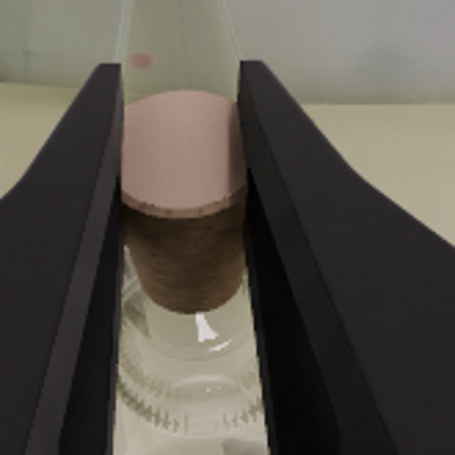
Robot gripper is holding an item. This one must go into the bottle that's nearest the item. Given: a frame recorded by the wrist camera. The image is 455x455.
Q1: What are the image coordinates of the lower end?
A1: (191, 273)
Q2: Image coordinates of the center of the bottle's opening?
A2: (197, 321)
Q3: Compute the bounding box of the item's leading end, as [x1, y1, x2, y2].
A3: [139, 232, 244, 316]
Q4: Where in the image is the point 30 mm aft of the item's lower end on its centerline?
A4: (183, 161)
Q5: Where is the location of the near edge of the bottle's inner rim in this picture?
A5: (201, 381)
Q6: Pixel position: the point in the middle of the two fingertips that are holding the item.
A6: (180, 94)
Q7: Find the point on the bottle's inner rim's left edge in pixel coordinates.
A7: (126, 325)
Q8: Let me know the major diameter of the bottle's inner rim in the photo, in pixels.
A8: 141 px
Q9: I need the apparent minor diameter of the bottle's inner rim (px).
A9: 115 px
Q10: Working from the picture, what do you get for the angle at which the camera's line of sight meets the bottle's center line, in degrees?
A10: 28 degrees
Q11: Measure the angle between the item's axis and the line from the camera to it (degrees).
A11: 31 degrees
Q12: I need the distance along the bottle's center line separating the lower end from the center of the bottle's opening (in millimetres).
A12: 3 mm
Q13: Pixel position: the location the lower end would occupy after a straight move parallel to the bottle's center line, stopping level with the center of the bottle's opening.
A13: (192, 281)
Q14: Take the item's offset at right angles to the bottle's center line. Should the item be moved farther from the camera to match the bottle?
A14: No
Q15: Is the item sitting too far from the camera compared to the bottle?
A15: Yes
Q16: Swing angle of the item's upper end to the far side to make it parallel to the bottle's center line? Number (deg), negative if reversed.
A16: 1
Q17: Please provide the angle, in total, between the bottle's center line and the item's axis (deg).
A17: 1 degree
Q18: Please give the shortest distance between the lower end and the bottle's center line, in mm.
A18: 8 mm
